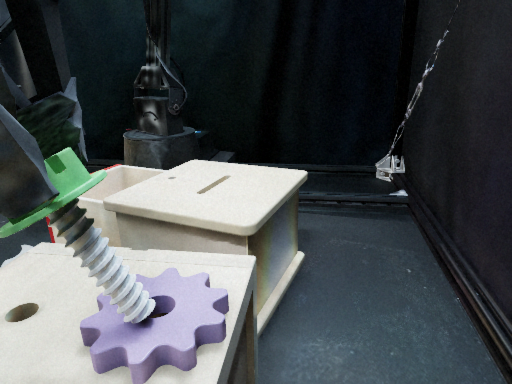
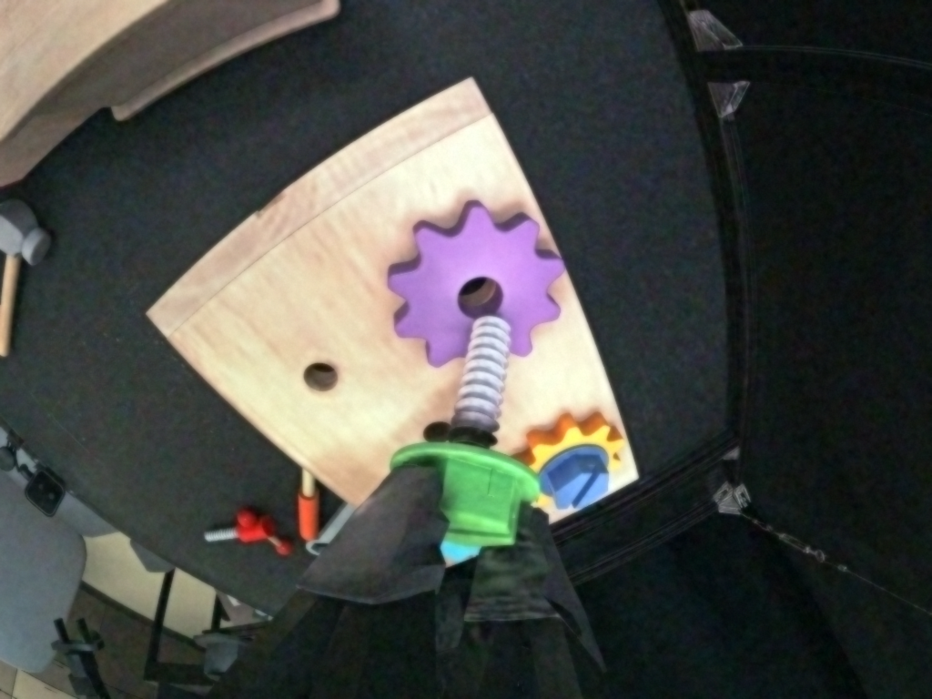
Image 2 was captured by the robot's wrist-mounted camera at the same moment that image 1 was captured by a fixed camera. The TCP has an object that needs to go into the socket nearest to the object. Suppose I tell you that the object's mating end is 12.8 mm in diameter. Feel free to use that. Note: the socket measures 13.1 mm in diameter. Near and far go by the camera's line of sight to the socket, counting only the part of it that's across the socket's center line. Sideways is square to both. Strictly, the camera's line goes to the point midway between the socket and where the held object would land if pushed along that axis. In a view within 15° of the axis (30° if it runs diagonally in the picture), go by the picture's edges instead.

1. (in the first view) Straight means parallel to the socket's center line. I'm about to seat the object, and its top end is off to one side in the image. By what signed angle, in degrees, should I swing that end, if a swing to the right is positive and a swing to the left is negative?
24°

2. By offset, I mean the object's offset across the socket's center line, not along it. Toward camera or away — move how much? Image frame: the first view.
6.5 mm away from the camera.

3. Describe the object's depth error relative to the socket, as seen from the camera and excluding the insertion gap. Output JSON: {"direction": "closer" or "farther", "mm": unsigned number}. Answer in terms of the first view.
{"direction": "closer", "mm": 6.5}

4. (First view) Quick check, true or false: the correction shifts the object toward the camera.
False

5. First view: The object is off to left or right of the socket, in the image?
Left

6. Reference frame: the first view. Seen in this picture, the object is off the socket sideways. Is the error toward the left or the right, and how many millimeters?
Toward the left, 5.4 mm

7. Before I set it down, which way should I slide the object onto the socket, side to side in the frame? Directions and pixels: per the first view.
Right
